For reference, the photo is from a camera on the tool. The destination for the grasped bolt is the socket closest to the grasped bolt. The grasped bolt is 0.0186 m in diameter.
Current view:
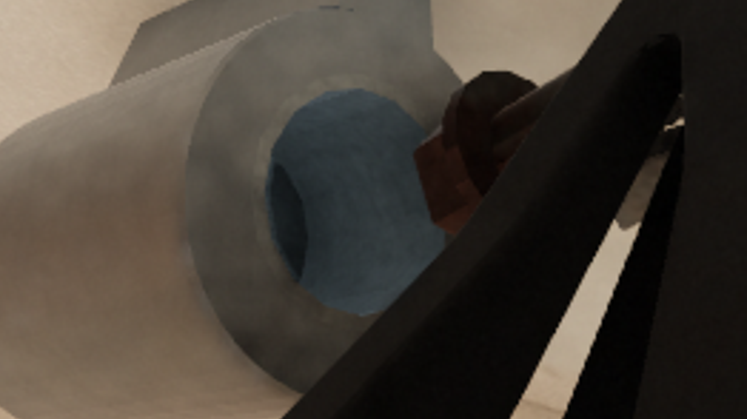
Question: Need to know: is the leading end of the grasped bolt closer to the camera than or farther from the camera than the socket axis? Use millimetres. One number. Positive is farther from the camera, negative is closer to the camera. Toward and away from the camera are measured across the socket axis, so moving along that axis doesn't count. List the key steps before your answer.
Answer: Leading end at (467, 186), socket at (362, 198)
Gap along the axis ≈ 2.5 mm
Pushed straight in, it lands at (451, 190)
Its miss has a component of 88.9 px farther from the camera
Scale that way ≈ 7.48 px/mm
Offset = 88.9 / 7.48 = 11.9 mm
Final answer: 11.9
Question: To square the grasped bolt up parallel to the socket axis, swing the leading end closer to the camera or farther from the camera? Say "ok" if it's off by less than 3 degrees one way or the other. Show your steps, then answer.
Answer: If it were straight, the grasped bolt would be seen about 43° from end-on
It's seen about 49° from end-on
Its rear end leans 49 - 43 = 6° farther from the camera, so its leading end points closer to the camera
Final answer: Farther
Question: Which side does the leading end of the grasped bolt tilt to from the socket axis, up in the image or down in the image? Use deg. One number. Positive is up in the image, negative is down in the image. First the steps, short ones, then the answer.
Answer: Leading end at (467, 186)
10 mm back along its center line: (531, 148)
If it were straight, that would be at (532, 170)
The difference has a component of 21.1 px up in the image
At about 9.83 px/mm, that's 21.1 / 9.83 = 2.1 mm
Its rear end leans asin(2.1 / 10) = 12° that way, so its leading end points down in the image
Final answer: -12
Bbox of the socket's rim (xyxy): [264, 88, 448, 315]
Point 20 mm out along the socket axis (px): (497, 163)
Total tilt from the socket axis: 13 degrees
